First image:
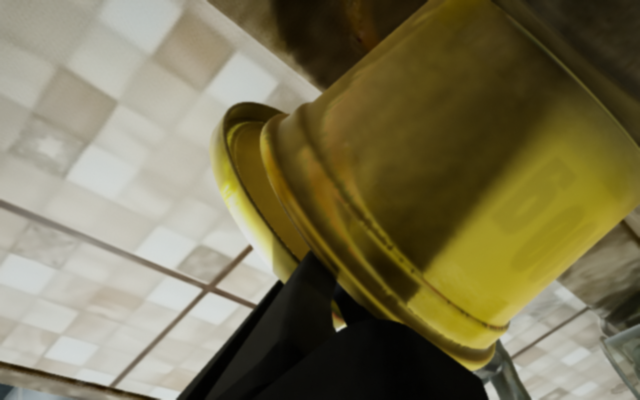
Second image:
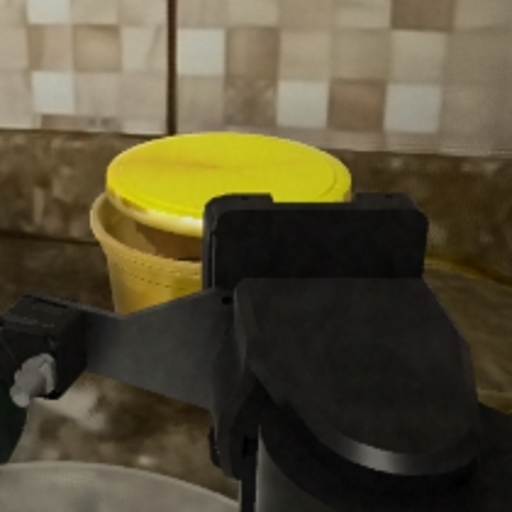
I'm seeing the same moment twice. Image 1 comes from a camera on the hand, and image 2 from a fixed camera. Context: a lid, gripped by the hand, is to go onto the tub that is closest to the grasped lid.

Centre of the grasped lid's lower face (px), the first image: (346, 209)
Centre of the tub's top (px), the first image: (379, 231)
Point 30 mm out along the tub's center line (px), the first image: (324, 279)
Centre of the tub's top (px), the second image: (207, 210)
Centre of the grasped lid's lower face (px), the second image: (224, 187)
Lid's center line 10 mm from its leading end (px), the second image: (225, 168)
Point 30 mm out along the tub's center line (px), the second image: (207, 152)
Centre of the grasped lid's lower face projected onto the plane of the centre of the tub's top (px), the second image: (224, 199)
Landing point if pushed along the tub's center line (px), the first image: (357, 199)
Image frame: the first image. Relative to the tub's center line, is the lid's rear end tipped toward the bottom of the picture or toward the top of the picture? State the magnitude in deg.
Up, 1 degree
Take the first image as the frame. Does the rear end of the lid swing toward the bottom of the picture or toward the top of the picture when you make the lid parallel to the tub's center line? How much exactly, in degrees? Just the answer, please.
Down, 1 degree
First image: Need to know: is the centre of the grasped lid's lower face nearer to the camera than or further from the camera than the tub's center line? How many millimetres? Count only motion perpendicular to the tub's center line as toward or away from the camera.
Further, 6.8 mm
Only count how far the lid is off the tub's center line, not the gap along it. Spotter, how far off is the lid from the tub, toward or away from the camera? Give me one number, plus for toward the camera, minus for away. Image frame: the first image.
-6.8 mm
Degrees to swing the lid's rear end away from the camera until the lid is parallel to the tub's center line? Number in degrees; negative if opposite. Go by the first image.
0
